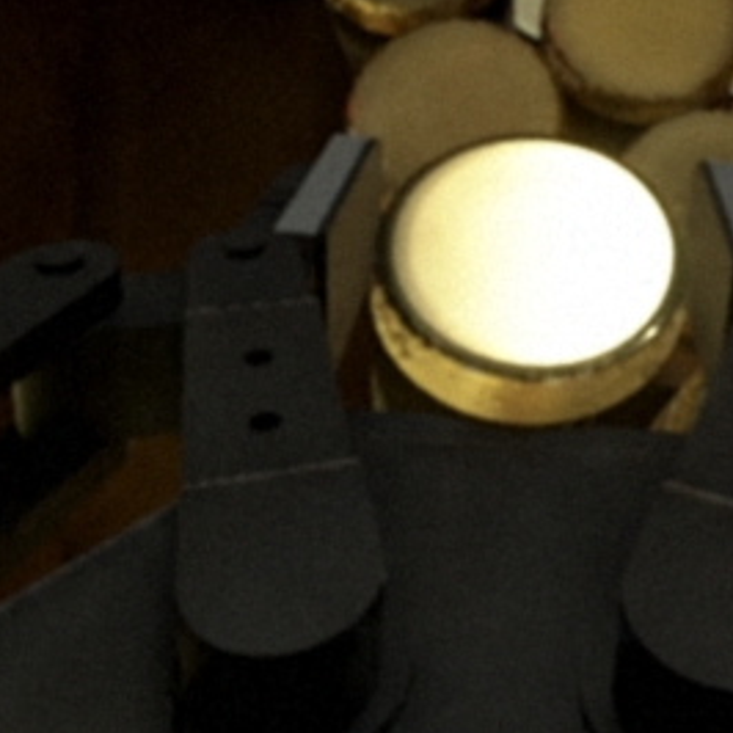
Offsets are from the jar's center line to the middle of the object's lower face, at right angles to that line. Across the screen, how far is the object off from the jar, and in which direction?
10 mm to the right
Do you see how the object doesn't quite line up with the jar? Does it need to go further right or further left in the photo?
It needs to go further left.
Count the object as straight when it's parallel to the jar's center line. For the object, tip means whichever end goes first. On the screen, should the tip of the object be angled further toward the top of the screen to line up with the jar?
Yes
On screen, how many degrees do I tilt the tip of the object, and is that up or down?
21.2°, up
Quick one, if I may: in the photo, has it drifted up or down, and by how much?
Up, 3 mm
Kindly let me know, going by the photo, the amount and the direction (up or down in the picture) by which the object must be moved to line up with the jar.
Down, 3 mm
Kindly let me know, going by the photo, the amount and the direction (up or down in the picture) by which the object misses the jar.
Up, 3 mm
